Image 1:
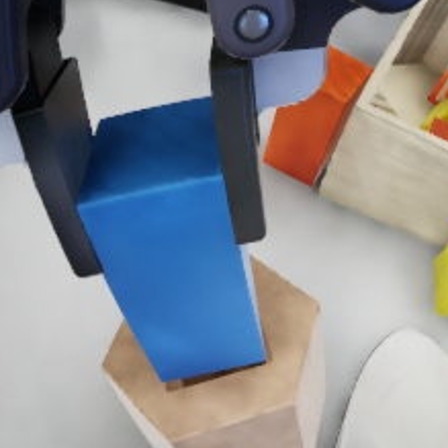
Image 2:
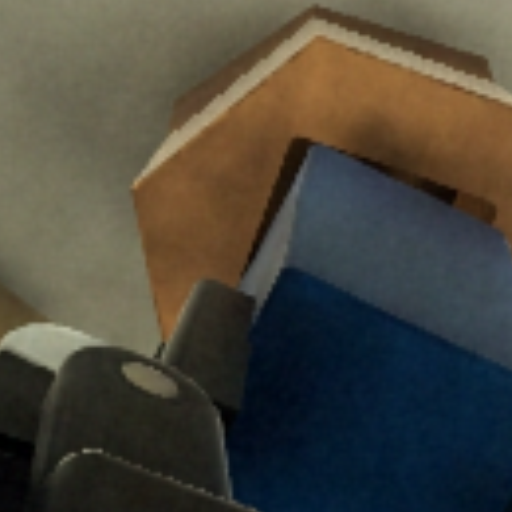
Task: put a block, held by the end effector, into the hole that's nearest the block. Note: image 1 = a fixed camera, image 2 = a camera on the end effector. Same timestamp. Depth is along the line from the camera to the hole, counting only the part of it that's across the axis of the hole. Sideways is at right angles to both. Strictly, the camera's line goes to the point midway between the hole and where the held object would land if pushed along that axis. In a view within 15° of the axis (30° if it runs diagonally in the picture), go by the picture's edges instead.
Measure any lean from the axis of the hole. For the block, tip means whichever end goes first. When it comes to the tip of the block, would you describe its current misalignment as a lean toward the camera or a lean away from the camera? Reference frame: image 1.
Away
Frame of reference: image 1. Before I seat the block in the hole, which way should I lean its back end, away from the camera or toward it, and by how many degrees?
Away from the camera, by 3 degrees.
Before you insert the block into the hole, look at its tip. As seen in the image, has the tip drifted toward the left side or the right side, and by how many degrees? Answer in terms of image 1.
The right side, 2 degrees
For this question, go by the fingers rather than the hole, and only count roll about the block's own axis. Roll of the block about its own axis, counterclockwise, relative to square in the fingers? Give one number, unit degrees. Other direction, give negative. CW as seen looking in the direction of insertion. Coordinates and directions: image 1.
0
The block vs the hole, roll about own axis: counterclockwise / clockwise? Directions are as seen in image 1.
clockwise
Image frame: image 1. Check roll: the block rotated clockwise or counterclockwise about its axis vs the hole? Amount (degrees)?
7° clockwise
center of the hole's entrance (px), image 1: (209, 332)
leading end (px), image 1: (208, 326)
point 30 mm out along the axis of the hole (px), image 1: (186, 251)
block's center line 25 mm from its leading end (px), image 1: (186, 264)
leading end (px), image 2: (363, 279)
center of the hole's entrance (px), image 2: (359, 272)
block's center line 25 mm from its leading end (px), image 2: (362, 339)
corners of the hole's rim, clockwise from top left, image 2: (294, 131), (501, 204), (423, 403), (218, 335)
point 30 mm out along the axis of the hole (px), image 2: (372, 335)
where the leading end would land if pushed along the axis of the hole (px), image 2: (362, 274)
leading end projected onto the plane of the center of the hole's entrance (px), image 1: (210, 332)
